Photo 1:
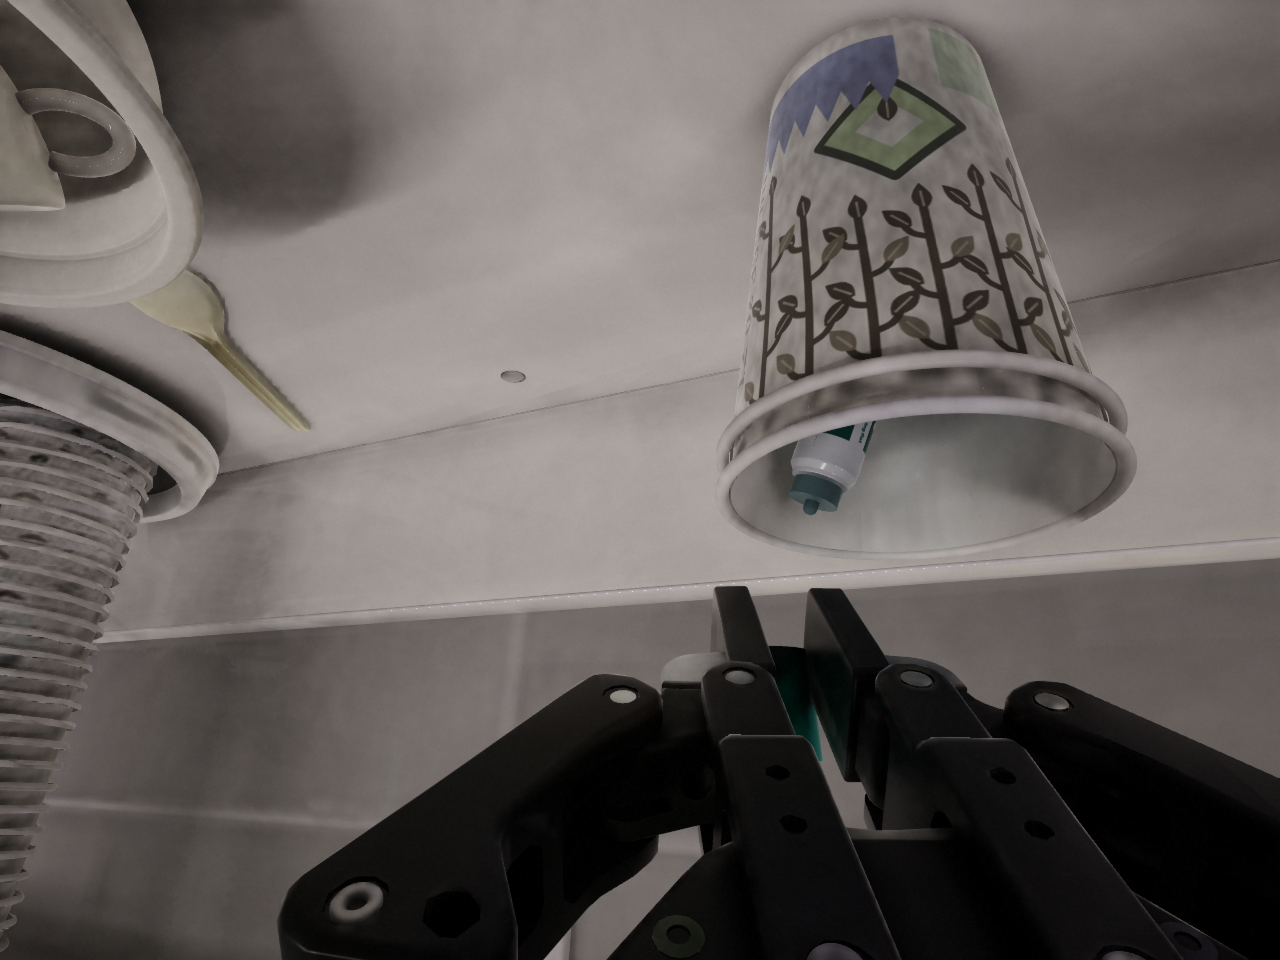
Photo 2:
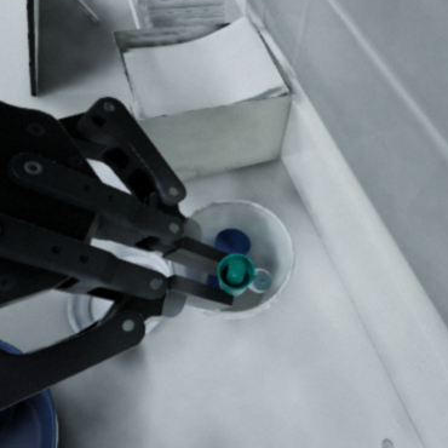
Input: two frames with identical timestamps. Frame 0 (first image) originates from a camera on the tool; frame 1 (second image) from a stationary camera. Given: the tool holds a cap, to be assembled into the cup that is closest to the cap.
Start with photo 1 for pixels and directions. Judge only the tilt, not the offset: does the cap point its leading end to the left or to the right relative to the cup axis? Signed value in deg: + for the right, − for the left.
0
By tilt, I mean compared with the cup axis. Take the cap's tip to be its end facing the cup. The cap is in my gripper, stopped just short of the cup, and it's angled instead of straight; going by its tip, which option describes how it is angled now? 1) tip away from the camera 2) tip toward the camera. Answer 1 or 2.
2
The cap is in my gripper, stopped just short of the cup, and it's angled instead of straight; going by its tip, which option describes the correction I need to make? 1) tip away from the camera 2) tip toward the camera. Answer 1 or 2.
1
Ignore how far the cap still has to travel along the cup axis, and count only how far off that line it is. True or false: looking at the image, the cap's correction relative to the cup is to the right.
True
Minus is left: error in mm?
-31 mm
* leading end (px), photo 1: (773, 650)
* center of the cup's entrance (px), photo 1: (909, 501)
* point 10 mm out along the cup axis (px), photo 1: (913, 542)
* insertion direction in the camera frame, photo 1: [0.05, -0.92, 0.40]
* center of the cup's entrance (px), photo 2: (234, 252)
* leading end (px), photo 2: (233, 283)
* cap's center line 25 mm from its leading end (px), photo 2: (237, 269)
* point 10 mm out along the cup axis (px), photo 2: (233, 247)
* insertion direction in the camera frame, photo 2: [-0.16, 0.48, 0.86]
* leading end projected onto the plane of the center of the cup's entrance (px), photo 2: (233, 296)
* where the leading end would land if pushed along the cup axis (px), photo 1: (771, 501)
